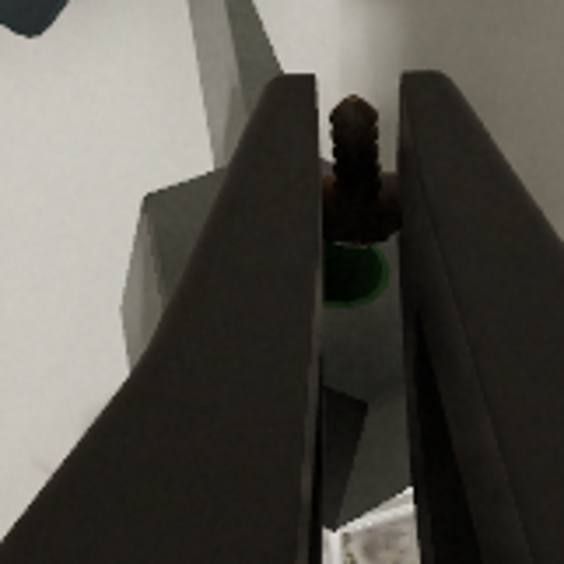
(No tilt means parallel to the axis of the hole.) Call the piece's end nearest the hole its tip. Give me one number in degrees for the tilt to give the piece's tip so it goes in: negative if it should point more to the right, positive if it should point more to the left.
+13°

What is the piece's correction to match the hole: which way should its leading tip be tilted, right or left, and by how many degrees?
Left, 13 degrees

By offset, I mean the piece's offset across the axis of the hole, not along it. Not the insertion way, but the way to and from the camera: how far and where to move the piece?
9.2 mm farther from the camera

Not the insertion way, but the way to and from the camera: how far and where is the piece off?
9.2 mm too close to the camera

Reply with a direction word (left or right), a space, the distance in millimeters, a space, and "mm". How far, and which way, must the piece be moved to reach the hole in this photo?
left 1.9 mm

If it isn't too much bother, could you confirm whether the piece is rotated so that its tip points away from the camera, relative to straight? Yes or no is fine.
Yes
